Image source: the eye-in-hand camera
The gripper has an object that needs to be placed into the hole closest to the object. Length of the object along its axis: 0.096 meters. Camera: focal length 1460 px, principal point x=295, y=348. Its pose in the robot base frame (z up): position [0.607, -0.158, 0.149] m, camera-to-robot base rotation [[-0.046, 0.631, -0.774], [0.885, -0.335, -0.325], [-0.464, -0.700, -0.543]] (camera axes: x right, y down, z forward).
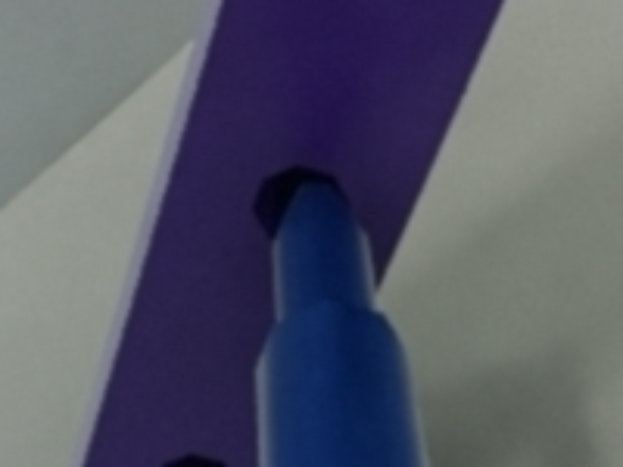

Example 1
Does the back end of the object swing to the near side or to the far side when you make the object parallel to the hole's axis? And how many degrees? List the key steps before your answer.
Leading end at x=315, y=197
30 mm back along its center line: x=333, y=370
If it were straight, that would be at x=303, y=379
The difference has a component of 9.9 px to the near side
At about 8.4 px/mm, that's 9.9 / 8.4 = 1.2 mm
Its back end leans asin(1.2 / 30) = 2° that way, so its leading end points to the far side
Answer: Far side, 2°
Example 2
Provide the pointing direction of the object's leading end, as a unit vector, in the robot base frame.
[-1.00, -0.10, 0.01]
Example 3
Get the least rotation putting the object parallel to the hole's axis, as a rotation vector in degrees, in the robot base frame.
[0, -1, -6]
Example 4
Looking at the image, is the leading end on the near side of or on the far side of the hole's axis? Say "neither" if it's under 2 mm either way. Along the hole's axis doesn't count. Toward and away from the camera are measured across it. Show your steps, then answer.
Leading end at x=315, y=197, hole at x=301, y=207
Gap along the axis ≈ 4.4 mm
Pushed straight in, it lands at x=316, y=175
Its miss has a component of 33.5 px to the near side
Scale that way ≈ 7.63 px/mm
Offset = 33.5 / 7.63 = 4.4 mm
Answer: Near side
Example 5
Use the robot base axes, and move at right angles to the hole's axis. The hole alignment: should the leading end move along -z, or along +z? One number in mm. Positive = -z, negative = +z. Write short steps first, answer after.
Move right ≈ -1.4 mm, along [0.00, 0.86, -0.51]
Move to the far side ≈ 4.4 mm, along [0.00, -0.51, -0.86]
z: -1.4 × -0.51 + 4.4 × -0.86 = -3.1 mm
Answer: 3.1
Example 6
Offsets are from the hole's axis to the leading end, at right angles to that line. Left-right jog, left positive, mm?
1.4 mm
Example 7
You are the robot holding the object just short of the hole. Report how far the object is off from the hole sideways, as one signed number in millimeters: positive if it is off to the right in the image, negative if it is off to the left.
+1.4 mm
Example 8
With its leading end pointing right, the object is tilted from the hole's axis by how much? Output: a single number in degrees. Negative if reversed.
-5
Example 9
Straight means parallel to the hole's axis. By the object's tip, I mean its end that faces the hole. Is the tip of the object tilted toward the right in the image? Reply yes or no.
no
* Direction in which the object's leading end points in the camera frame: [-0.04, -0.60, 0.80]
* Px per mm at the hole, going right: 9.0
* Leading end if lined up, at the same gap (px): x=299, y=230
